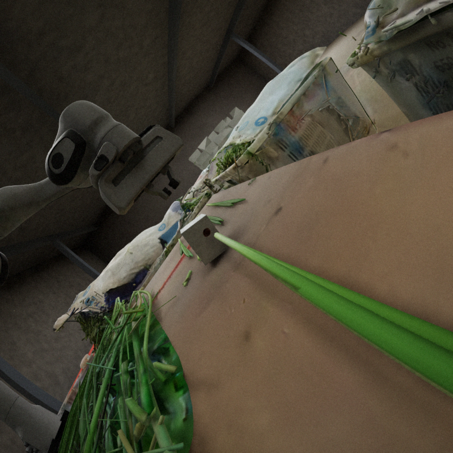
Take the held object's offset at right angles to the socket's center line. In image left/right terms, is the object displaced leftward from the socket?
No
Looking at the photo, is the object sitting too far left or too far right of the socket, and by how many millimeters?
Too far right, 6 mm
